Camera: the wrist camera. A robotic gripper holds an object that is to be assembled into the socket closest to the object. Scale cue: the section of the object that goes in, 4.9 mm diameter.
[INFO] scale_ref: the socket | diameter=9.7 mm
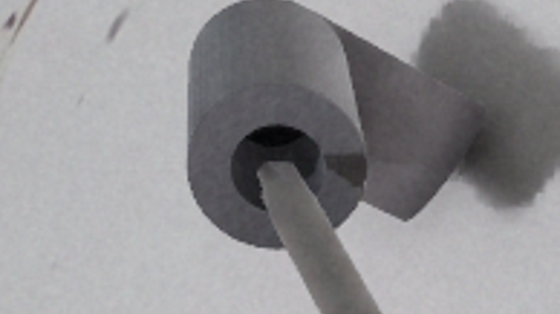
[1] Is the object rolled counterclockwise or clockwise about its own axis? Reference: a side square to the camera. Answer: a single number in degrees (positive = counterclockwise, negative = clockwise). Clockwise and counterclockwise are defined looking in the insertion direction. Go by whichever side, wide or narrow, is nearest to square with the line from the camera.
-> -15
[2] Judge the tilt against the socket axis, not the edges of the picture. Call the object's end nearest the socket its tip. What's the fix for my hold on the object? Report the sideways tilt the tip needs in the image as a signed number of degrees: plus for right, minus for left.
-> 11°
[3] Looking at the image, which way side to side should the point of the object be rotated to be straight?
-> Right
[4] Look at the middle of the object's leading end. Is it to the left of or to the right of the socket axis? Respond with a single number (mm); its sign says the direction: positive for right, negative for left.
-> -1.0
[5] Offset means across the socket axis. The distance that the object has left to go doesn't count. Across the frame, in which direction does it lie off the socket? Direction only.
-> left
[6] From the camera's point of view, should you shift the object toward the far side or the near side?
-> The far side
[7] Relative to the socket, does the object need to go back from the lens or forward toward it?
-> Back from the lens, 2.6 mm.
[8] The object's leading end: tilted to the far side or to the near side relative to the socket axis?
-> near side
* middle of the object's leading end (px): [268, 163]
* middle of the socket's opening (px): [278, 168]
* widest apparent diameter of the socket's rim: 95 px
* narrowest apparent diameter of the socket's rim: 87 px
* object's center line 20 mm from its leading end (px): [319, 255]
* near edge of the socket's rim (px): [274, 124]
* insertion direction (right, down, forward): [-0.25, -0.40, 0.88]
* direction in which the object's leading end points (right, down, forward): [-0.43, -0.50, 0.75]
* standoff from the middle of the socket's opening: 5.7 mm
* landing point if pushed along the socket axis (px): [266, 145]
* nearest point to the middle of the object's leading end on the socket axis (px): [280, 187]
